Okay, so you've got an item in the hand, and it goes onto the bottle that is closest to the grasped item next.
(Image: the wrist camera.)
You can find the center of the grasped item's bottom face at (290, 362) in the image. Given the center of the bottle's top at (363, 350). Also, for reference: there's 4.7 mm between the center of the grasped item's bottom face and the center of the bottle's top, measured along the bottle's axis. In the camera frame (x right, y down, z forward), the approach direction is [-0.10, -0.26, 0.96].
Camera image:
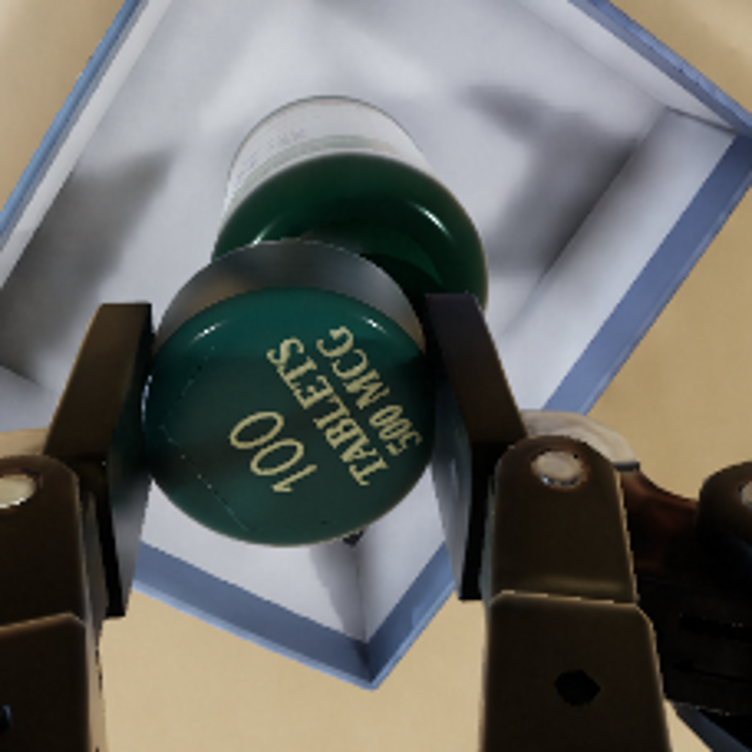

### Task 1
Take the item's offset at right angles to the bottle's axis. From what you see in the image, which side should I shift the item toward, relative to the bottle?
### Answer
The right

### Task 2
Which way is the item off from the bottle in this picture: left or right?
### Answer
left

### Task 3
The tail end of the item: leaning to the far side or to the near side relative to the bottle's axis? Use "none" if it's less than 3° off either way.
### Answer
Far side

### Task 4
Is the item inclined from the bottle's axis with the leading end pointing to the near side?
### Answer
Yes

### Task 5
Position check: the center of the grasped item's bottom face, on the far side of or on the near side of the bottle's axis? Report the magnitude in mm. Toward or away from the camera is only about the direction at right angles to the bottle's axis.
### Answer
2 mm to the near side

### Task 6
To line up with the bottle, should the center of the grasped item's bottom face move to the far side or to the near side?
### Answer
Far side
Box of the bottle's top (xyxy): [260, 253, 463, 442]
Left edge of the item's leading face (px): (155, 378)
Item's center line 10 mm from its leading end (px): (290, 399)
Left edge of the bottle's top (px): (260, 364)
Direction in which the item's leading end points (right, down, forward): [-0.08, -0.37, 0.92]
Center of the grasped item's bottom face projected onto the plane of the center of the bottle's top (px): (290, 349)
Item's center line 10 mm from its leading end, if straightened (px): (291, 391)
